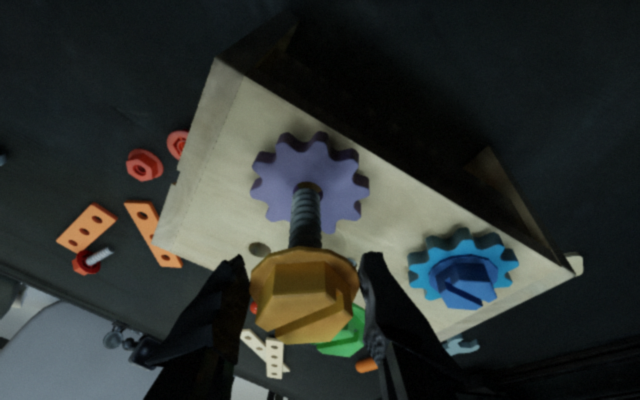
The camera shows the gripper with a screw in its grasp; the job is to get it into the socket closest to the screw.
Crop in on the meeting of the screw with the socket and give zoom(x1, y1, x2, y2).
zoom(230, 160, 350, 280)
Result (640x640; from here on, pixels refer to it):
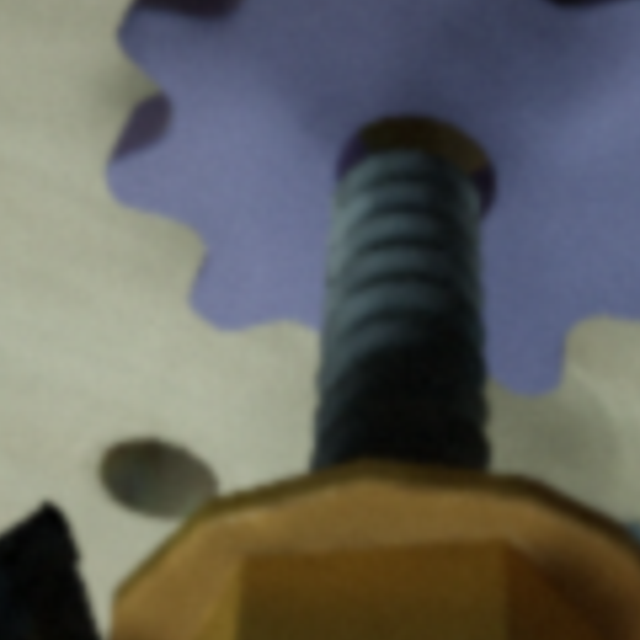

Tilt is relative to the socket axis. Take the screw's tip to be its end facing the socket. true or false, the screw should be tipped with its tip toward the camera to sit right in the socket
true

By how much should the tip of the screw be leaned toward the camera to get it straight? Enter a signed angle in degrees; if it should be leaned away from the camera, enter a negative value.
4.2°

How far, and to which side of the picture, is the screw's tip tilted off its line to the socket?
6.9° to the left

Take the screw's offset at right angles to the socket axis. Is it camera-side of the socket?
Yes.

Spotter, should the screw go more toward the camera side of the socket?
No
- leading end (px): (411, 195)
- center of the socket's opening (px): (415, 181)
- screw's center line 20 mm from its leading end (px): (408, 360)
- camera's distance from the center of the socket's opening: 13.9 cm
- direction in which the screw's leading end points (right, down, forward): [-0.03, -0.60, 0.80]
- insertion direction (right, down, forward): [0.11, -0.63, 0.77]
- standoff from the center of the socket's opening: 4.0 mm
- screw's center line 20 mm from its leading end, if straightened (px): (372, 369)
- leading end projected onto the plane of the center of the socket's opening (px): (417, 165)
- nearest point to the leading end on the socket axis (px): (409, 211)
